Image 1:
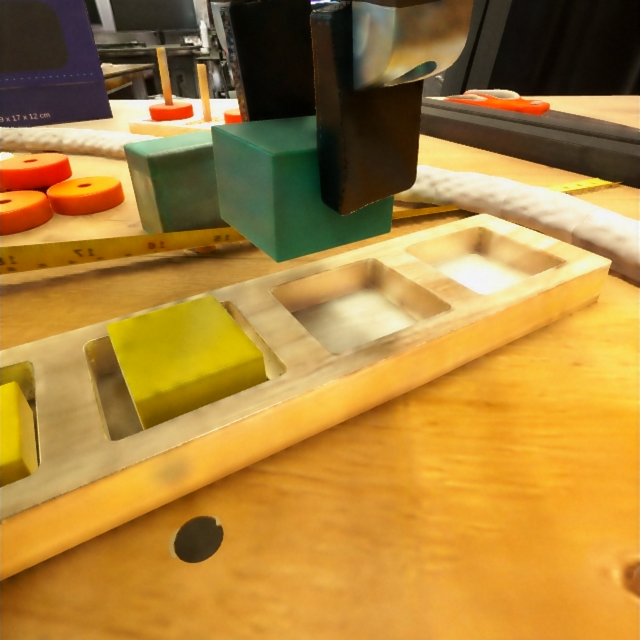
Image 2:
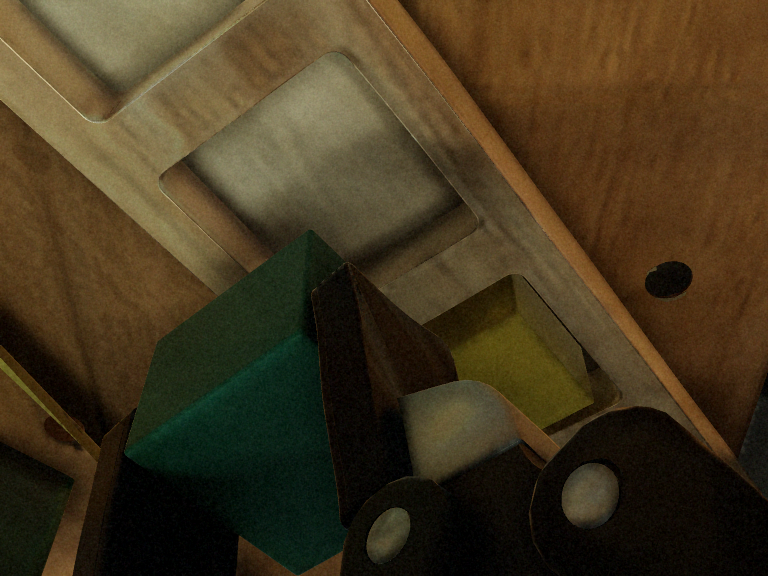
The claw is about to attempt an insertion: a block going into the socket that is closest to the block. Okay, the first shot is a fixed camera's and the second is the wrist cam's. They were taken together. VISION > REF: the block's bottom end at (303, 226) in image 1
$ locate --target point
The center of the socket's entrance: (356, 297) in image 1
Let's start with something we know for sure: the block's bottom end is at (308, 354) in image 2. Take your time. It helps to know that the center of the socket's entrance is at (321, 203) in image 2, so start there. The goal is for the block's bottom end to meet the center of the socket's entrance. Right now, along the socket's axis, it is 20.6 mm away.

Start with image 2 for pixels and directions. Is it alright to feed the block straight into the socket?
Not yet. Tilt the block's rear end 2.3 degrees away from the camera, pivoting on its leading end. Turn it 3.1 degrees clockwise, as seen from its rear end. Move the block 14.7 mm towards the camera. Then push it straight in.

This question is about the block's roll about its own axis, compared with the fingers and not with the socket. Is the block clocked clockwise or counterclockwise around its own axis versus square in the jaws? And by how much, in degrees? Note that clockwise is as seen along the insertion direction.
1.4 degrees counterclockwise
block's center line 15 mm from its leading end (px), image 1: (303, 168)
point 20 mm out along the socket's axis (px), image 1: (358, 232)
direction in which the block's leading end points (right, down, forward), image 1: [-0.02, 0.83, 0.56]
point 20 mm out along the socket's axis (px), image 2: (315, 276)
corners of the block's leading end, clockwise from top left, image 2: (155, 340), (311, 225), (456, 367), (305, 460)
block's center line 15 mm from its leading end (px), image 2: (302, 421)
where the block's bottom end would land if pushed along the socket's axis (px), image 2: (314, 275)
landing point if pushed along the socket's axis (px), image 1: (306, 292)
